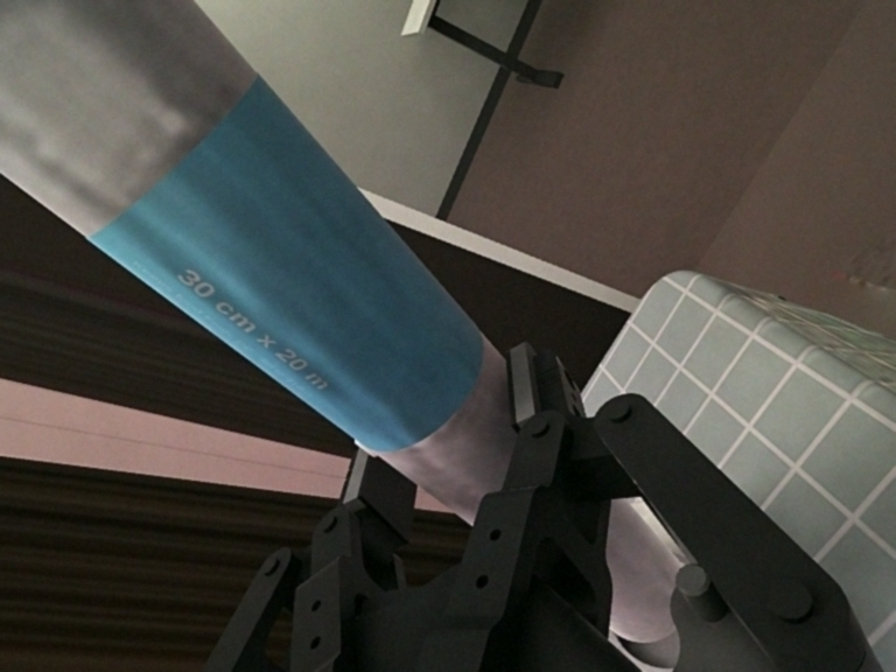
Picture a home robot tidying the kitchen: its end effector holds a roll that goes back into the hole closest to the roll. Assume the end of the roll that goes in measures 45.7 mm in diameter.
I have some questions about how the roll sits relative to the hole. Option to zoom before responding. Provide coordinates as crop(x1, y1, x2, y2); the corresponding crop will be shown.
crop(420, 292, 800, 672)
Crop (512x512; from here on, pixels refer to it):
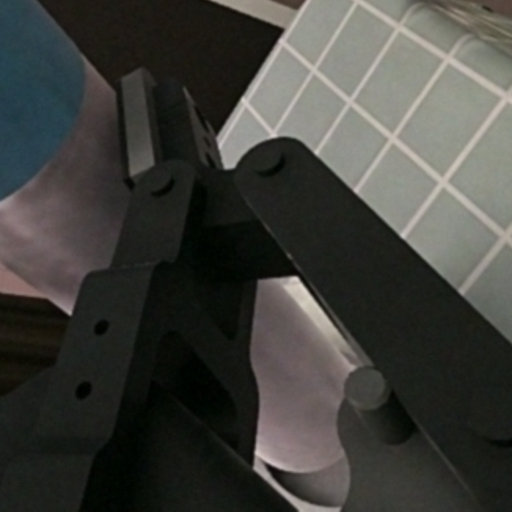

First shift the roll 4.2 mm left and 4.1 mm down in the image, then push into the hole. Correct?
Not yet. That move goes the wrong way. Tilt the roll's rear end 7° right, pivoting on its leading end. Shift the roll 4.2 mm right and 4.1 mm down in the image. Then push it straight in.

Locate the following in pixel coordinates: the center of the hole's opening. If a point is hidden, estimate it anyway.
[322, 426]

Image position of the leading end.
[297, 402]

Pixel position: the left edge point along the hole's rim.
[252, 437]

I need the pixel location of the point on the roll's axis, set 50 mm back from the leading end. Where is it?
[241, 349]

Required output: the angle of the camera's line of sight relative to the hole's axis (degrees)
18°

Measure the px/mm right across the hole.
2.8

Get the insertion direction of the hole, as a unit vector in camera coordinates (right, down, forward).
[0.45, 0.63, 0.64]

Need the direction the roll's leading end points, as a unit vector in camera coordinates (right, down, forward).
[0.56, 0.60, 0.58]

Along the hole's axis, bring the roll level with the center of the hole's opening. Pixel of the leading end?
[307, 416]

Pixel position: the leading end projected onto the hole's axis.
[312, 412]

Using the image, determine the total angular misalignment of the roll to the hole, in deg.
7°

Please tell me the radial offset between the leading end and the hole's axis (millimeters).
5.9 mm
